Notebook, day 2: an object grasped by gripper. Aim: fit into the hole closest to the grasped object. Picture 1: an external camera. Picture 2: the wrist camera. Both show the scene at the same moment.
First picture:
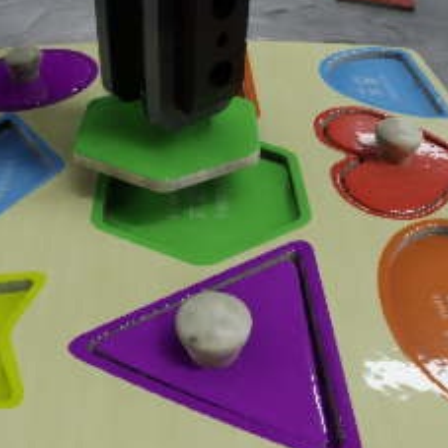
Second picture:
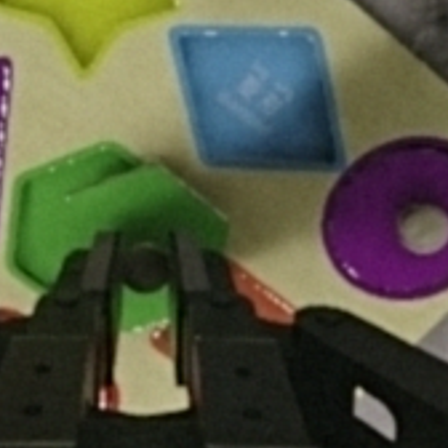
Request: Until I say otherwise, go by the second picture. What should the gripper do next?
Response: Move the object 12 mm left and 1 mm to the far side. Then push it straight in.
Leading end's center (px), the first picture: (168, 134)
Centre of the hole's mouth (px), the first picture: (200, 184)
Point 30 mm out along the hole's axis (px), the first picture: (201, 74)
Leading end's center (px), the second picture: (140, 248)
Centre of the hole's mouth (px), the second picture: (97, 236)
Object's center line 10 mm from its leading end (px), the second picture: (139, 264)
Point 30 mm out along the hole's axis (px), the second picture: (88, 283)
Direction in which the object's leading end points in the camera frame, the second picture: [0.04, -0.29, 0.96]
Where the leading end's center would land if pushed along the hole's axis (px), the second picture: (140, 236)
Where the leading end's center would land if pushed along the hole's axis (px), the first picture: (169, 163)
